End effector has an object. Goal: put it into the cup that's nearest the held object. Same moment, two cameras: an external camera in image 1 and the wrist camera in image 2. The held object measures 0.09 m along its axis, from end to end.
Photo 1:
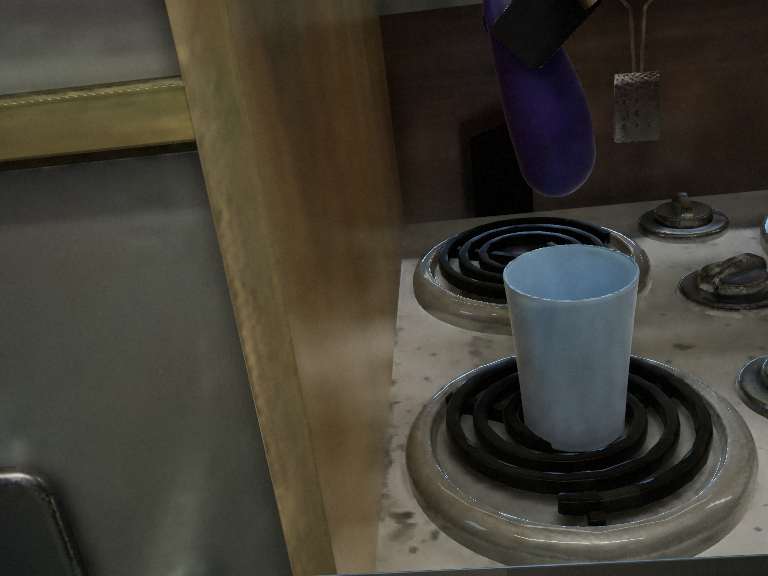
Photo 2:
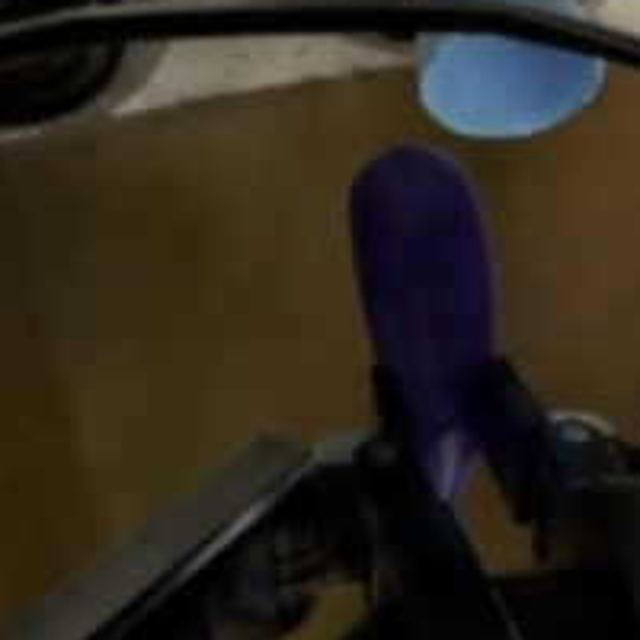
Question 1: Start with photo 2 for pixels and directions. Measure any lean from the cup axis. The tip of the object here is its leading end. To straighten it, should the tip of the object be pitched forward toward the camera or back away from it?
The tip should be pitched back away from the camera.
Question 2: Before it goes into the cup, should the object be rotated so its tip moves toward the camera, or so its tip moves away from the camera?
It should be rotated so its tip moves away from the camera.
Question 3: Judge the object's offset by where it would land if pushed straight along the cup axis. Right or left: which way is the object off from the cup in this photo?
It's off to the left.
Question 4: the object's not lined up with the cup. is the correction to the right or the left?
to the right
